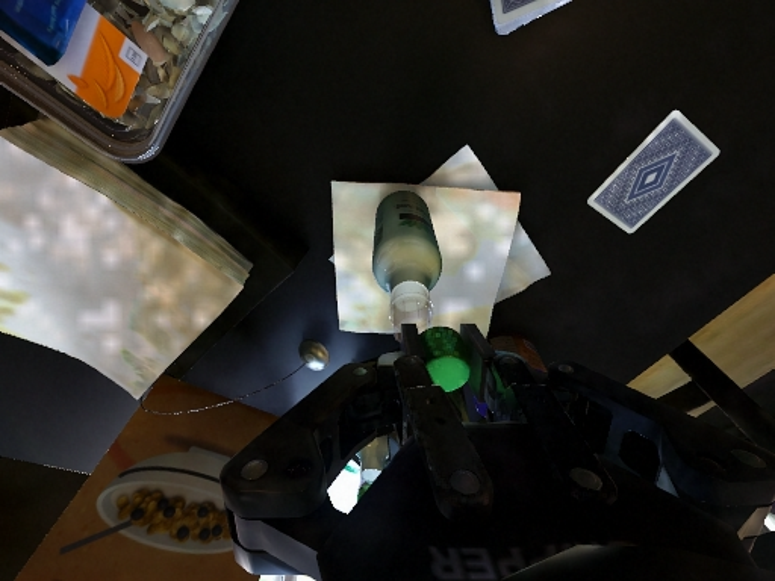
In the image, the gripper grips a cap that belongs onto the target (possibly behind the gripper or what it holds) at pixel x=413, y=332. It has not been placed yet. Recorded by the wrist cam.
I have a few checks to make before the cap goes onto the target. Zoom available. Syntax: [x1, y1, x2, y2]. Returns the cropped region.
[360, 250, 520, 410]
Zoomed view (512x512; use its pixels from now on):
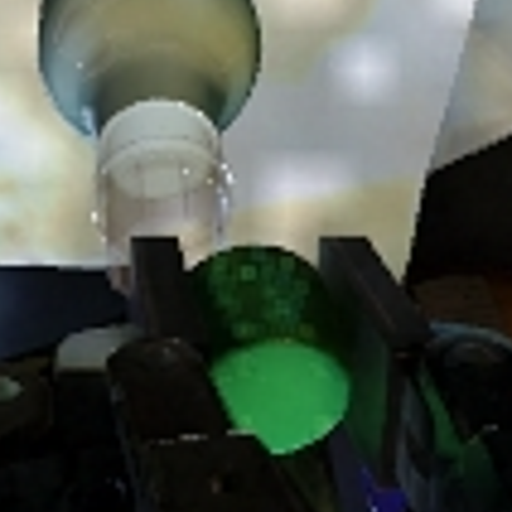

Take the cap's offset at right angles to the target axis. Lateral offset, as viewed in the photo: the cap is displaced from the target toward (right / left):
Right

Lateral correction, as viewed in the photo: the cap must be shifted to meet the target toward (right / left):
Left

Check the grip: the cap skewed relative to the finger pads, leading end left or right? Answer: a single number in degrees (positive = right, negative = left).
-1

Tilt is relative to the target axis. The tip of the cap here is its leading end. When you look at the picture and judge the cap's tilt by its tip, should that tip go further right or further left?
The tip should go further right.

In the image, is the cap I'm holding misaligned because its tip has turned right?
No

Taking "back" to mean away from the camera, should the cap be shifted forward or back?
forward

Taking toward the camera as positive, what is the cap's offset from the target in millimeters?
-2.7 mm

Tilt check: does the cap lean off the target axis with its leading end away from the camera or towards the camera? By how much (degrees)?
Away, 2 degrees

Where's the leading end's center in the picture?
(245, 306)

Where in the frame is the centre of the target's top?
(169, 264)

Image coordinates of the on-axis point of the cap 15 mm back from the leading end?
(264, 375)

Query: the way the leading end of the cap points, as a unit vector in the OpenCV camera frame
[-0.06, -0.53, 0.85]

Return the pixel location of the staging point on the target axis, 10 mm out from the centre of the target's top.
(173, 307)

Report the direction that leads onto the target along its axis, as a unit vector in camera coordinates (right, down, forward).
[0.00, -0.57, 0.82]

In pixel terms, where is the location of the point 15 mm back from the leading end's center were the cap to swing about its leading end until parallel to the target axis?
(257, 379)

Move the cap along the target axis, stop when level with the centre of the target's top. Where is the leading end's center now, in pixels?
(239, 268)
